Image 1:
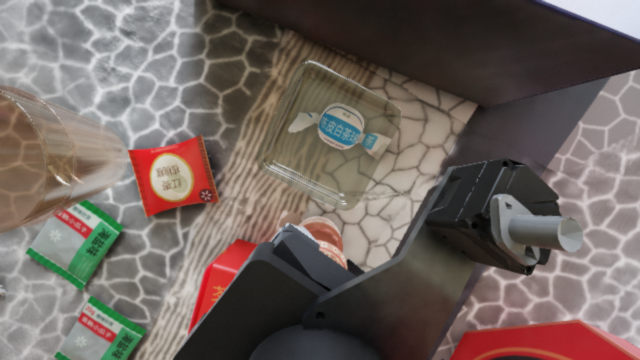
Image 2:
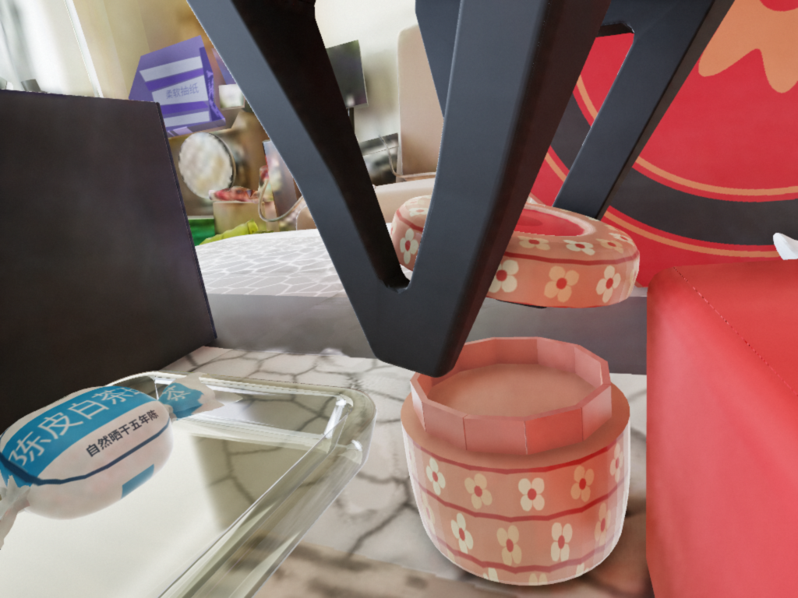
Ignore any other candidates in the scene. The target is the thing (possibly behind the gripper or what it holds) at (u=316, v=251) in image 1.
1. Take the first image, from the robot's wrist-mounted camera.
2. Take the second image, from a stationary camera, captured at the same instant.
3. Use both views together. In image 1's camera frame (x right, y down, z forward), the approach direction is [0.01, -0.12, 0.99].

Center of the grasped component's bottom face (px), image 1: (316, 265)
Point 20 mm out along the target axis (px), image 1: (316, 261)
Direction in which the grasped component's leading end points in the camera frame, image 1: [0.11, -0.36, 0.93]
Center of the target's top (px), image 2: (506, 370)
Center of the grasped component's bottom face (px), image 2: (505, 260)
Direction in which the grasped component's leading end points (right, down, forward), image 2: [-0.12, 0.92, 0.37]
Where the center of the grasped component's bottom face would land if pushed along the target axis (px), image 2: (514, 368)
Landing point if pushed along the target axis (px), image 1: (317, 252)

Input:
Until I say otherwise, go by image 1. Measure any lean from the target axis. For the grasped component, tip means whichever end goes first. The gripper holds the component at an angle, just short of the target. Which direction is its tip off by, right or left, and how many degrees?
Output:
Right, 6 degrees

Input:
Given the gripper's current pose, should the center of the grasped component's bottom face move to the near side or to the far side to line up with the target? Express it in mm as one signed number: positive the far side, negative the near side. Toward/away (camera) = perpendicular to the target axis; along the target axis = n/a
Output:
-1.6

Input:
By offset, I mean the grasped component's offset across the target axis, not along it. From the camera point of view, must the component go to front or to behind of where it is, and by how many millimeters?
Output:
To front, 1.6 mm

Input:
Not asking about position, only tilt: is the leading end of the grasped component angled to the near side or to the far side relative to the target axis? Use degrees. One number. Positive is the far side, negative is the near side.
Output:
-15

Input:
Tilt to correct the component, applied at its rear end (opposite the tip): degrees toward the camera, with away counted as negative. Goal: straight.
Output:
15°
